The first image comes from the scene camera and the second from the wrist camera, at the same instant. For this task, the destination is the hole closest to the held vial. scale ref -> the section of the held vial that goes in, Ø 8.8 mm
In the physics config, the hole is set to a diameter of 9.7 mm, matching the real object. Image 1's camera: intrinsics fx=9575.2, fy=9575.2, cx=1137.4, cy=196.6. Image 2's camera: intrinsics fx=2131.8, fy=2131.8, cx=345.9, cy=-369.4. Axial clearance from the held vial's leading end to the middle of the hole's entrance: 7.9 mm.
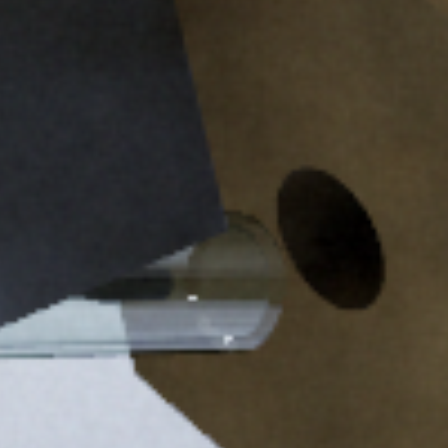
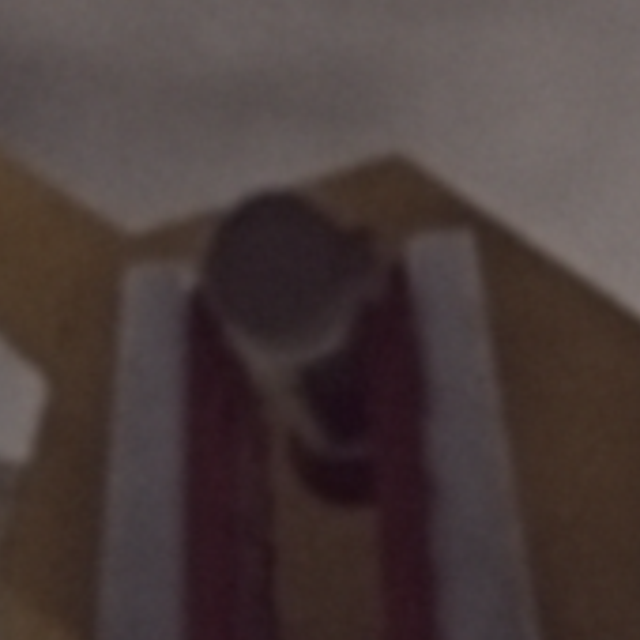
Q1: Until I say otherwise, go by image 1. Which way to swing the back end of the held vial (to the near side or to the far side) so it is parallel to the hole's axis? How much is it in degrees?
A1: far side, 14°

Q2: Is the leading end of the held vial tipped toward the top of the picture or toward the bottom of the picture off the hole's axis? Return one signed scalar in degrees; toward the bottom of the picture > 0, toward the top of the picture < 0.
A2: 19

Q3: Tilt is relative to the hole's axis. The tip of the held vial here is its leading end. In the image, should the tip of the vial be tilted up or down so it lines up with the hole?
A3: up

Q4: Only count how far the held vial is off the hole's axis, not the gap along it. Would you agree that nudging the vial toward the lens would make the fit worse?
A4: Yes

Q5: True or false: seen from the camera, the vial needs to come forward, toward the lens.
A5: False

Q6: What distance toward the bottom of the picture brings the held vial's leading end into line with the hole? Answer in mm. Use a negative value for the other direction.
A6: 0.2
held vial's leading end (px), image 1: (242, 282)
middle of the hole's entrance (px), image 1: (330, 239)
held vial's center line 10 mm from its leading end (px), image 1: (125, 284)
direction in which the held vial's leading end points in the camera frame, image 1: [0.64, -0.01, 0.77]
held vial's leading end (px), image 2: (346, 393)
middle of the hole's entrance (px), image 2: (351, 444)
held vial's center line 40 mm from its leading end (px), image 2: (287, 286)
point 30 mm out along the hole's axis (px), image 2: (367, 206)
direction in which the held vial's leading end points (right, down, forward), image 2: [0.08, 0.46, 0.88]
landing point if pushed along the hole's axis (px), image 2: (342, 450)
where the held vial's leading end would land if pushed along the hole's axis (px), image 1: (334, 232)

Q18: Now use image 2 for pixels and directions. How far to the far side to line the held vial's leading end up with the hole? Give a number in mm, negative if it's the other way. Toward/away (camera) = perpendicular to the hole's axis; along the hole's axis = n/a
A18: 0.5

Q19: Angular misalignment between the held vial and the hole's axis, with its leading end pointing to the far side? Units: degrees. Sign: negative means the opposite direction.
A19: 23

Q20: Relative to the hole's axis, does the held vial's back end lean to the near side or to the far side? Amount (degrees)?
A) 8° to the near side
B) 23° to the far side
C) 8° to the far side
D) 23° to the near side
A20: D
